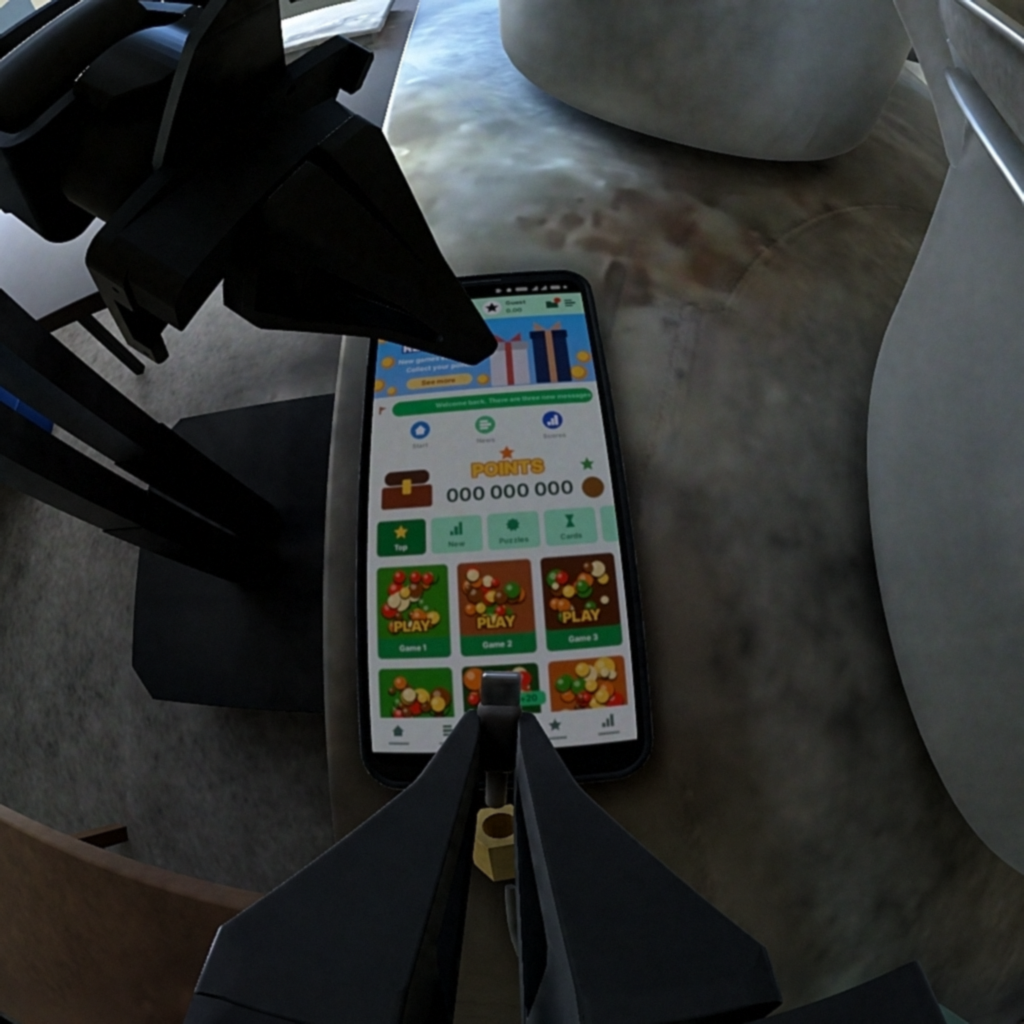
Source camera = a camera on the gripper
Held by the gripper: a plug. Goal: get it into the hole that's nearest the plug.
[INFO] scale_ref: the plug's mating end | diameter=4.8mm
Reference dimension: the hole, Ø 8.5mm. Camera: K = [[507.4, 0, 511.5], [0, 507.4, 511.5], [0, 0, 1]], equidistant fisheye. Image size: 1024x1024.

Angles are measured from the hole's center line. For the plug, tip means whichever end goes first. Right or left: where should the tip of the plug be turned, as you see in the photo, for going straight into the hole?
right

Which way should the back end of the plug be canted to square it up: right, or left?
It should be canted left.

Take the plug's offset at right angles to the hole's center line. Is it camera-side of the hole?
No.

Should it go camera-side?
Yes.

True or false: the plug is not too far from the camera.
False
